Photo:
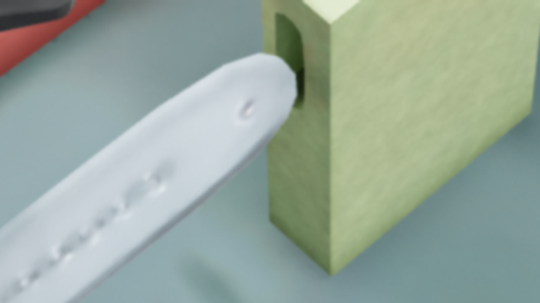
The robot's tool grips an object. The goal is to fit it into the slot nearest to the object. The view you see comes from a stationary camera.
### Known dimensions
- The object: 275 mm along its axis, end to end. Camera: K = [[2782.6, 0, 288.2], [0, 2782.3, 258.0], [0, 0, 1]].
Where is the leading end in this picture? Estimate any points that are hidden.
[291, 72]

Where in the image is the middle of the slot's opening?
[290, 63]

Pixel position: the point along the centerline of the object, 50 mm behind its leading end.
[57, 253]

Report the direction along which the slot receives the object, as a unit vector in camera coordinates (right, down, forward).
[0.73, -0.59, 0.34]

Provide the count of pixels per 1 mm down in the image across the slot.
6.1

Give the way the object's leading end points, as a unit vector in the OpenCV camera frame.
[0.73, -0.59, 0.35]

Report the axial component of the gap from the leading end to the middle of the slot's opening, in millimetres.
2.2 mm

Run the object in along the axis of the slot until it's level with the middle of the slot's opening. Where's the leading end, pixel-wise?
[300, 64]

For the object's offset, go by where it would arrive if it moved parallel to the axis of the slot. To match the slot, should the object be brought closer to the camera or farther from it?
Farther

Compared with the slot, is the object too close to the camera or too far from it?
Too close

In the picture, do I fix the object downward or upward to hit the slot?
Fix it upward in the picture.

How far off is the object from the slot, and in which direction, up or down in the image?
1.2 mm down
